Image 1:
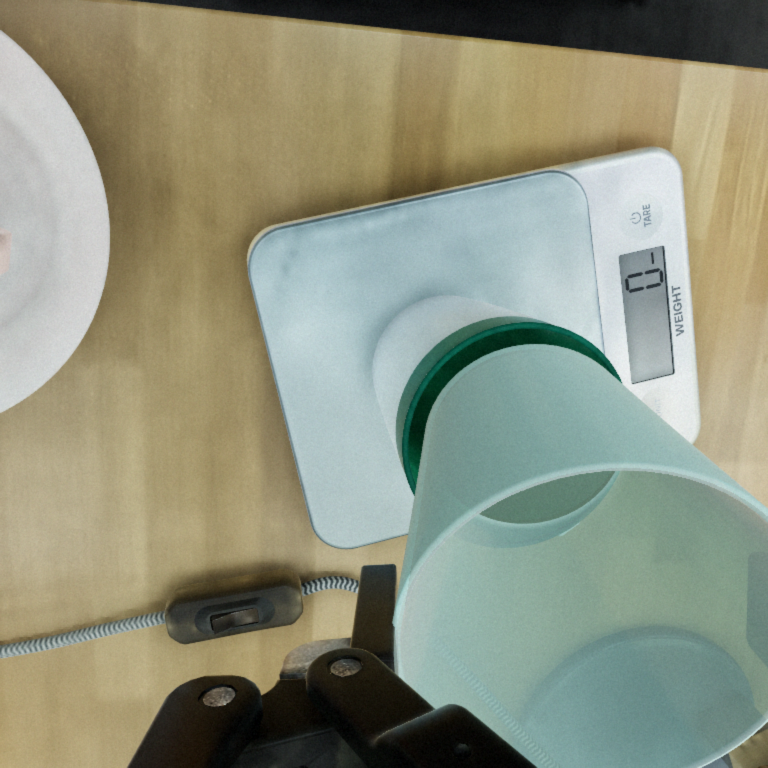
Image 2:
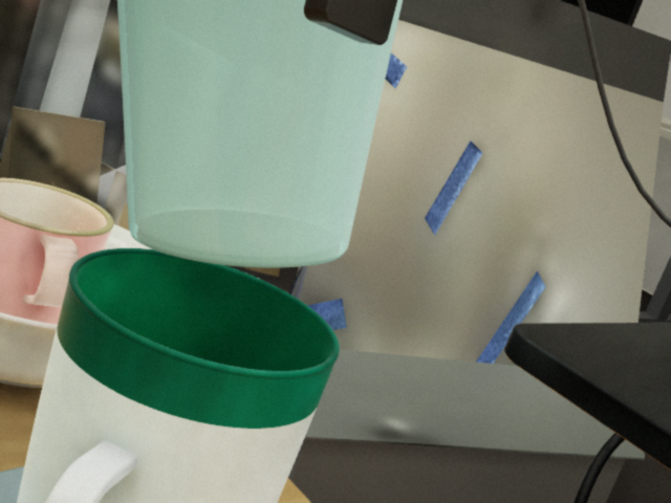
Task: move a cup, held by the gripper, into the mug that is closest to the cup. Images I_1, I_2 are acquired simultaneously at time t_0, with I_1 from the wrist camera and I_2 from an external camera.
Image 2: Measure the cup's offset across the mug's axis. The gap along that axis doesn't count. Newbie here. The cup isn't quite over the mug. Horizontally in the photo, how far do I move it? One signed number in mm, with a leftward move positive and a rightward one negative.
+3 mm
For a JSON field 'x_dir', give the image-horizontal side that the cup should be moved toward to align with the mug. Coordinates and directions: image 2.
left
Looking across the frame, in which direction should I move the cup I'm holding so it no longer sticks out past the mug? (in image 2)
To the left.
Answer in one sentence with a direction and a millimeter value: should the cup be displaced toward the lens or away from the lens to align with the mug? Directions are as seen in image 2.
It should be displaced 8 mm toward the lens.
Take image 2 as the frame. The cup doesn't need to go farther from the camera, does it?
No, it doesn't.
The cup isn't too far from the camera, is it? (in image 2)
Yes, it is.
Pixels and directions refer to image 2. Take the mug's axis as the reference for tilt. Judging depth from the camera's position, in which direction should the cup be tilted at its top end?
Toward the camera's position
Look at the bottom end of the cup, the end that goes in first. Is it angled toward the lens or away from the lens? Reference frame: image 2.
toward
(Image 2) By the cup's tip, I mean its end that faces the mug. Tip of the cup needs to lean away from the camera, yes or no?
Yes
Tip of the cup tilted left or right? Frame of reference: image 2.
Right
